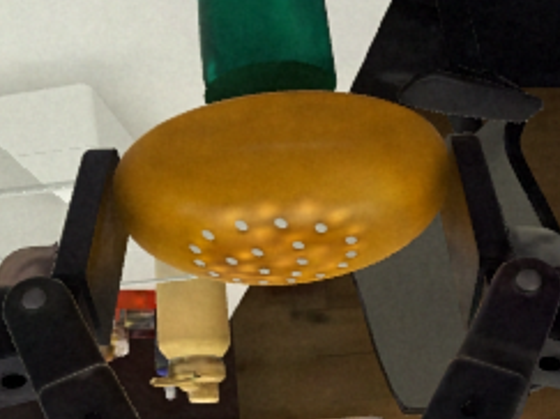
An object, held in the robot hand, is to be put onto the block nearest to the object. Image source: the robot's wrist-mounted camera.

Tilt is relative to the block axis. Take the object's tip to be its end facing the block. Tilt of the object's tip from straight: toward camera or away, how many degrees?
Away, 5°
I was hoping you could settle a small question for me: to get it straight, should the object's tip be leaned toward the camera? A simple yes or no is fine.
Yes
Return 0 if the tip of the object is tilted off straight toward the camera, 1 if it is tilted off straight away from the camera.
1
